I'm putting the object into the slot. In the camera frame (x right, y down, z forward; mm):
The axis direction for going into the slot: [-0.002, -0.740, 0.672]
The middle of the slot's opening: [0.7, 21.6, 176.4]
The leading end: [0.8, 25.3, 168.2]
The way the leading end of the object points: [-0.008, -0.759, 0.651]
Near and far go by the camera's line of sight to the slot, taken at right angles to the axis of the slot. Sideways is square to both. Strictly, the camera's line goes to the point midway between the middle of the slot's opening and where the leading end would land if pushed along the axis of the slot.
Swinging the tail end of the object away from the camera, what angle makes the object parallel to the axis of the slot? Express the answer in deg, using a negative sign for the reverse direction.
-2
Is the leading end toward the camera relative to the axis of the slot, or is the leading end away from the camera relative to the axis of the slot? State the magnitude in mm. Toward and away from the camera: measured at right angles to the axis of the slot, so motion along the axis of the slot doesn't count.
Toward, 4 mm
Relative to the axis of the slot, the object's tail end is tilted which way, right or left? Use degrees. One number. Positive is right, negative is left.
0
